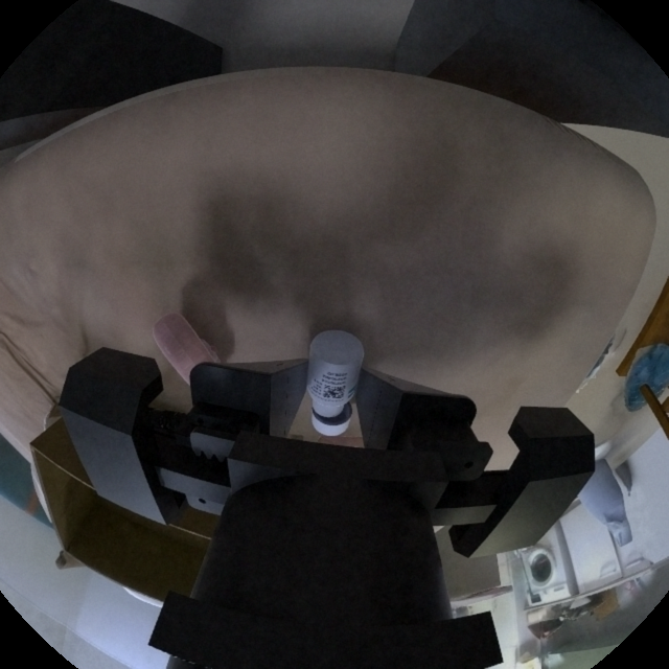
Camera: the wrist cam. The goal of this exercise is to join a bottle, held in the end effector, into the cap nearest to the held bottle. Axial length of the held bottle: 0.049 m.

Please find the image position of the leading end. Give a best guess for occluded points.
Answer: (328, 404)
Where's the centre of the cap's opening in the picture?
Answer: (332, 408)
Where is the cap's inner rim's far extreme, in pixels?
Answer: (334, 395)
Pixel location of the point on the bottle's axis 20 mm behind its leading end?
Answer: (331, 383)
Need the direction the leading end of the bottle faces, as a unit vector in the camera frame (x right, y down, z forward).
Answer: [-0.12, 0.77, 0.63]
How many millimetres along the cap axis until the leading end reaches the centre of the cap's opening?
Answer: 1.0 mm
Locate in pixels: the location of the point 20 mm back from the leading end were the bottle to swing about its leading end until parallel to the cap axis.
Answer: (330, 382)
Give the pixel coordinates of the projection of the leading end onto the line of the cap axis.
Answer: (332, 407)
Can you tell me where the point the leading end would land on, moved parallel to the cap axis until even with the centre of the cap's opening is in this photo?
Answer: (327, 405)
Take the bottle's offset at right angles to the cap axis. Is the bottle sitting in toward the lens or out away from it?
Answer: out
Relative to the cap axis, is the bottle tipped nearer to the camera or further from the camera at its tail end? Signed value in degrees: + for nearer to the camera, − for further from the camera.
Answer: 1
